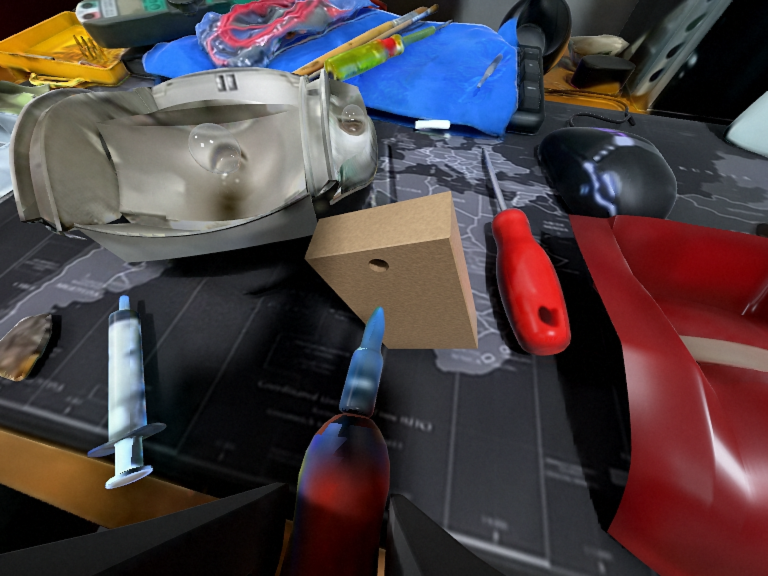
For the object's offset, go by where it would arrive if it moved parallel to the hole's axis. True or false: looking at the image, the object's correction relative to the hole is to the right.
False
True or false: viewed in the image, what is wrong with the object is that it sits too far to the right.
True
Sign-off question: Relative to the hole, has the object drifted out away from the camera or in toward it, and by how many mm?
Out away from the camera, 4 mm
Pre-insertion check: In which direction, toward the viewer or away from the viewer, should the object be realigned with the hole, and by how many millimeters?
Toward the viewer, 4 mm
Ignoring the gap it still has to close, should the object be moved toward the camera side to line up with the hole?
Yes
